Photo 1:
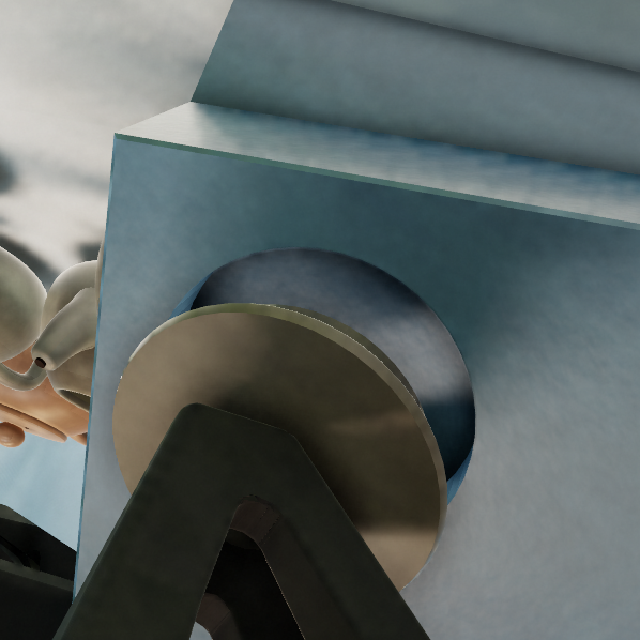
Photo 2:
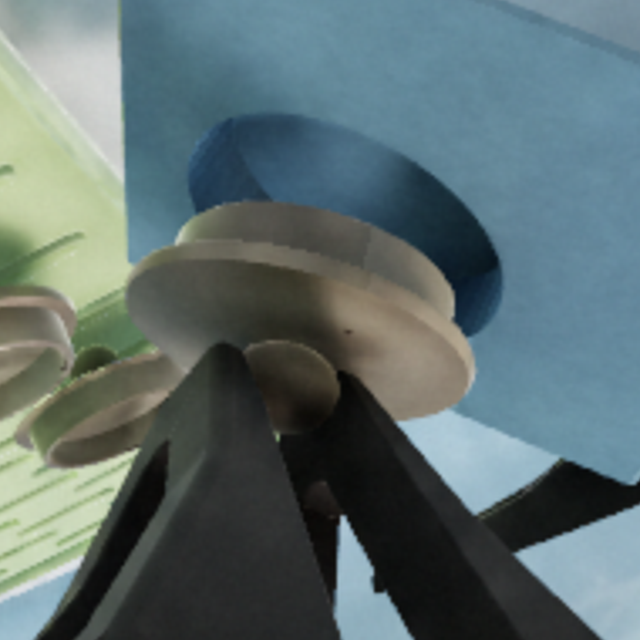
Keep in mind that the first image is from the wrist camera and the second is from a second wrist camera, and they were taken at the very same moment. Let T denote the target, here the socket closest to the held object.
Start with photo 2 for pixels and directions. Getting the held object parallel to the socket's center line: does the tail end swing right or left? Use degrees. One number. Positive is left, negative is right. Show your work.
Leading end at (315, 276)
20 mm back along its center line: (273, 418)
If it were straight, that would be at (243, 400)
The difference has a component of 35.4 px right
At about 8.36 px/mm, that's 35.4 / 8.36 = 4.2 mm
Its tail end leans asin(4.2 / 20) = 12° that way, so its leading end points left
Answer: 12
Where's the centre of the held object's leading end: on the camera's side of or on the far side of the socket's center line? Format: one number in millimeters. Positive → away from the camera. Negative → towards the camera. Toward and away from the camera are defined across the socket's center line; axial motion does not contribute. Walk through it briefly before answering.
Photo 2: leading end at (315, 276), socket at (339, 239)
Photo 1: leading end at (297, 426), socket at (306, 408)
Let g be the gap along the axis, d the offset away from photo 2's camera, and s the offset to the right in photo 2
s ≈ -0.3 mm
In photo 2 it looks 5.6 mm out along the axis: 0.84 g + 0.54 d = 5.6
In photo 1 it looks 0.3 mm across the axis (right is positive): -0.97 d + 0.23 s = 0.3
Solving: g = 6.9 mm, d = -0.4 mm
Answer: -0.4
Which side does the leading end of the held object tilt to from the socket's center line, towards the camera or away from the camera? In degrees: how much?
Towards, 4°
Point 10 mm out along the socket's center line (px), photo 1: (288, 436)
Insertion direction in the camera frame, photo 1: [0.32, -0.22, 0.92]
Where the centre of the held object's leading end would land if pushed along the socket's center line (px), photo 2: (338, 236)
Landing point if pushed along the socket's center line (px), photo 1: (309, 407)
